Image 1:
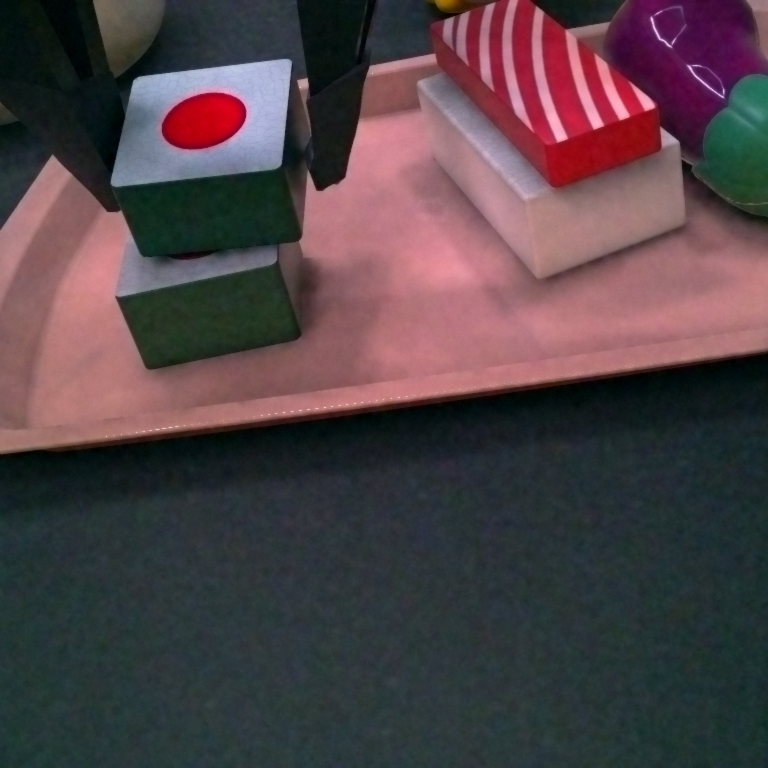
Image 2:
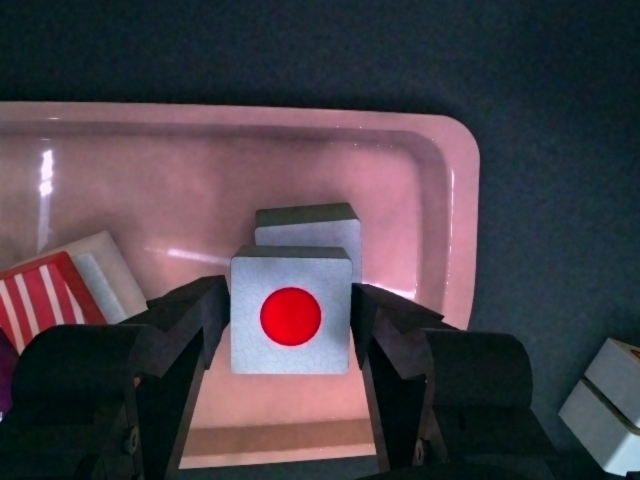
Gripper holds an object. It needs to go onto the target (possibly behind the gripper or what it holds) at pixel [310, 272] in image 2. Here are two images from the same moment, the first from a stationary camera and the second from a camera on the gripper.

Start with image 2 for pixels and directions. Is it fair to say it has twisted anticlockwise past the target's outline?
No

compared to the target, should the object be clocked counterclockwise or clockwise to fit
counterclockwise

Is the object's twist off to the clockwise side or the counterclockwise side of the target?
clockwise

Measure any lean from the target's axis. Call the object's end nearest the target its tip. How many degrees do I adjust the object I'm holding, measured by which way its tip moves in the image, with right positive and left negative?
-2°

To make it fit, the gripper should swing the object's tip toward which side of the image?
Left

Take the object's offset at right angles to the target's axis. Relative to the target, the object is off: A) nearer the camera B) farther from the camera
B

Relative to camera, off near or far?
Far

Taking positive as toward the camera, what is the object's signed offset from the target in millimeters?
-5.9 mm

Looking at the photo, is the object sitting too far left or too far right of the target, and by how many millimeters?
Too far left, 8.2 mm

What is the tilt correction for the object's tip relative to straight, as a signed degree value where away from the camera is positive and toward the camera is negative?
-12°
